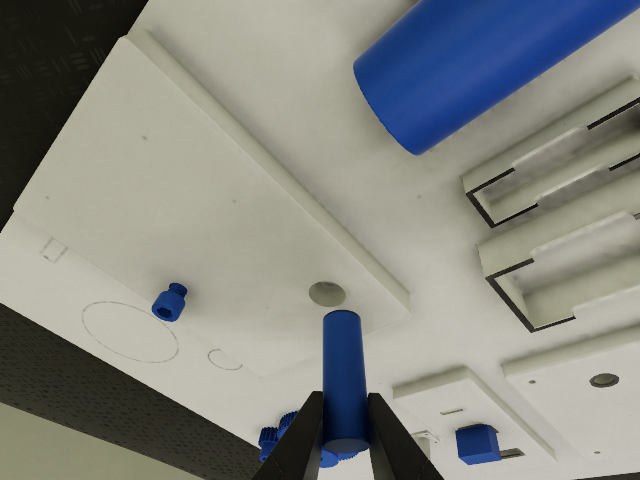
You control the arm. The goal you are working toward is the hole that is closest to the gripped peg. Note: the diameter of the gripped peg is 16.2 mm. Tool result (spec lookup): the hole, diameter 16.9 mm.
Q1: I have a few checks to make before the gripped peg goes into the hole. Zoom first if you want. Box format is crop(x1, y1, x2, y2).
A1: crop(210, 200, 490, 480)
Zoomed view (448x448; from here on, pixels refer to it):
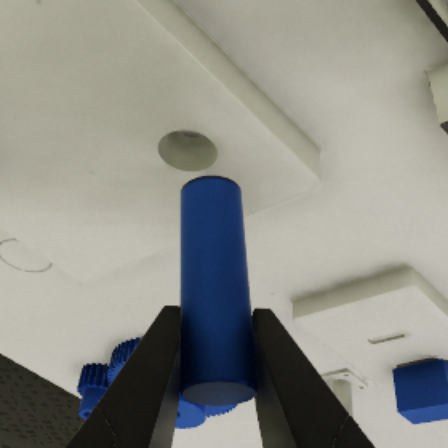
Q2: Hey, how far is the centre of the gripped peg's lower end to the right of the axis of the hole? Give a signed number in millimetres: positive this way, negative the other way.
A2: 8.0
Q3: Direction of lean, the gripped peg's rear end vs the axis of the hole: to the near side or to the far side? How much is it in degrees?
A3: 4° to the far side
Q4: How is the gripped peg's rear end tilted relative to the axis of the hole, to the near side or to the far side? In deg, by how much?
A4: 4° to the far side
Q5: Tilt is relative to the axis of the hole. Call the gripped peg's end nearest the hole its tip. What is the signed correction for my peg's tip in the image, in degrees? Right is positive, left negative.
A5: 8°
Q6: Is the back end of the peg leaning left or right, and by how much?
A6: Right, 8°
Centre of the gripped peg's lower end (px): [210, 191]
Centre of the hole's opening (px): [187, 152]
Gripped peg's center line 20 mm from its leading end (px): [213, 262]
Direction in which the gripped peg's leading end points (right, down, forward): [0.01, -0.70, 0.71]
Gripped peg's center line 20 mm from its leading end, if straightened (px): [202, 257]
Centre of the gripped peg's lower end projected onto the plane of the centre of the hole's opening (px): [215, 157]
